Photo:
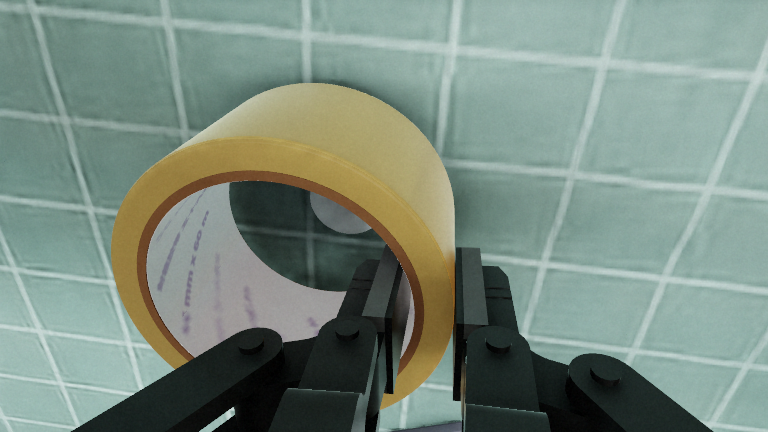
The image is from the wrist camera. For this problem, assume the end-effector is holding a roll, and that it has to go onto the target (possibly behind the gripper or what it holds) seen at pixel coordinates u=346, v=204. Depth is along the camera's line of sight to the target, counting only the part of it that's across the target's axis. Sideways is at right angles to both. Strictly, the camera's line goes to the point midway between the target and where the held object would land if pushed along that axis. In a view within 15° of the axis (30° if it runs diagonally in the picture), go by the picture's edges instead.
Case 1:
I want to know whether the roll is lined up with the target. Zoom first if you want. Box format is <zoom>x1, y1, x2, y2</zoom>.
<zoom>150, 30, 490, 370</zoom>
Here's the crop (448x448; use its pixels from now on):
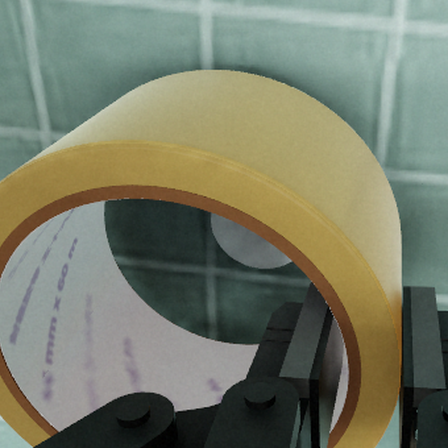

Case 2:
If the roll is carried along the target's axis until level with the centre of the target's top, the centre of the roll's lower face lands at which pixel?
(233, 235)

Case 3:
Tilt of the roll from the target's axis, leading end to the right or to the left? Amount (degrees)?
1° right

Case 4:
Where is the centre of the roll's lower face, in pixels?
(231, 239)

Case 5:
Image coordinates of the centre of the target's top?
(258, 229)

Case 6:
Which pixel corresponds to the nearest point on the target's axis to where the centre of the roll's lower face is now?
(257, 233)

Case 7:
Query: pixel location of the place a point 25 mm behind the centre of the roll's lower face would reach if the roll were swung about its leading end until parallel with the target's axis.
(208, 287)

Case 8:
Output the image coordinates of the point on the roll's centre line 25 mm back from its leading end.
(207, 286)

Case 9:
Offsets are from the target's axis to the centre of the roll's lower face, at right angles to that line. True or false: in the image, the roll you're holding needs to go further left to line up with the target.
False

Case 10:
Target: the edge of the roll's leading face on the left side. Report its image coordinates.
(72, 169)

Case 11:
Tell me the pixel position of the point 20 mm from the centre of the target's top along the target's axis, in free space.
(244, 266)

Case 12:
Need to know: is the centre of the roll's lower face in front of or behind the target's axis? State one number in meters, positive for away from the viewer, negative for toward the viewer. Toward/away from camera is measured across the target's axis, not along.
0.0050

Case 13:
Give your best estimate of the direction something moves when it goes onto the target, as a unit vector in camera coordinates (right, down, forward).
[0.12, -0.49, 0.86]
